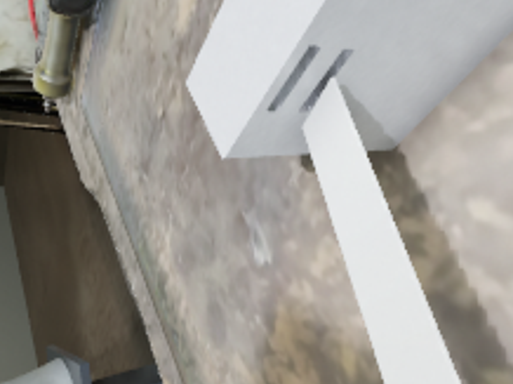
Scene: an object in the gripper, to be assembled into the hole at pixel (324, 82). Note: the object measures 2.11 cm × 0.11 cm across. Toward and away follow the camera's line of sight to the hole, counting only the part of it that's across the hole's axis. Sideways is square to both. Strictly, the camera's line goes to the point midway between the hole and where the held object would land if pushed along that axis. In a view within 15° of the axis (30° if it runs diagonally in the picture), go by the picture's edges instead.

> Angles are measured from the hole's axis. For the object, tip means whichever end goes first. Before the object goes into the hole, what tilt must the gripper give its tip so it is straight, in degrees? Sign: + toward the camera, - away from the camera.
+12°
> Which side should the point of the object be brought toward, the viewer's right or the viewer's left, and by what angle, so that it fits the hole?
The viewer's left, 10°
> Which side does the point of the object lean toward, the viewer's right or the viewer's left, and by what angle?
The viewer's right, 10°
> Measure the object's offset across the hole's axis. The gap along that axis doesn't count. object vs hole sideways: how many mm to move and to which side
5.0 mm, right
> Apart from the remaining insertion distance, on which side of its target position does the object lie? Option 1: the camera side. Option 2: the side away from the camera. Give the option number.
2
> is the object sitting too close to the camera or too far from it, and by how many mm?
too far from the camera, 3.9 mm
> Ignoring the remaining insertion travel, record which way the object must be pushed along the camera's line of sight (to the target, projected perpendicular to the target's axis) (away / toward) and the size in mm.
Toward, 3.9 mm
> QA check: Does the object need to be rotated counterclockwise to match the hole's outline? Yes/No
No
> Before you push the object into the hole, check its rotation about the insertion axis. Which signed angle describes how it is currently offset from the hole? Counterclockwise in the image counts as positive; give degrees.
+8°
